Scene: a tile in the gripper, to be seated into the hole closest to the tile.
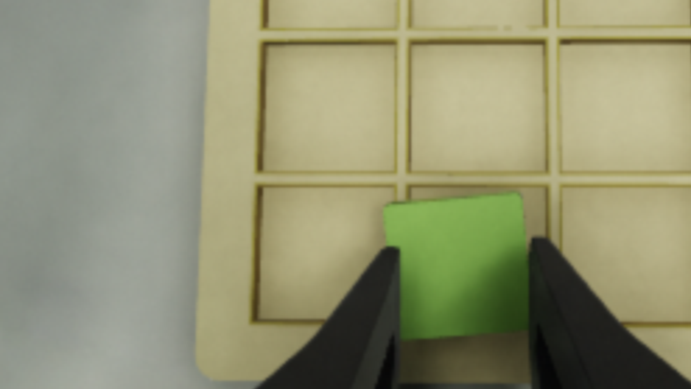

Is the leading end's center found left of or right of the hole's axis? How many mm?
3.2 mm left
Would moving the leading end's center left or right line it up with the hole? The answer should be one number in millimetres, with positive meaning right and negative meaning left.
3.2
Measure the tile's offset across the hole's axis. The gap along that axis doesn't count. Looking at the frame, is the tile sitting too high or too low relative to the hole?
Too low
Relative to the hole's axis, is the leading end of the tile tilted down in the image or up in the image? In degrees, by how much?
Hard to tell from this view: probably between 33° up and 1° up. A closer look or another angle would help.
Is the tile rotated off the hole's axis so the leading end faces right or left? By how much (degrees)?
Unclear from this view: somewhere between 5° left and 27° right. A closer look or another angle would help.
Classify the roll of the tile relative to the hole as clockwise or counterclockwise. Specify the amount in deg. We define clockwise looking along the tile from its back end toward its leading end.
5° counterclockwise
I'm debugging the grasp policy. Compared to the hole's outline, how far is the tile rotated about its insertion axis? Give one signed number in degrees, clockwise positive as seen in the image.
-5°
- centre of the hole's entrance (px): (477,254)
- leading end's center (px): (459,262)
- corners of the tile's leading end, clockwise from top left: (385,201), (521,189), (533,323), (400,333)
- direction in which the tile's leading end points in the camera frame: [0.05, -0.09, 0.99]
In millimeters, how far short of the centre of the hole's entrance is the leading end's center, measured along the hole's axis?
Hard to tell when looking along the axis: probably 0 to 9 mm. A side view would help.
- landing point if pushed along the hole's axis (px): (460,261)
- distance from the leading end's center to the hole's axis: 3.4 mm
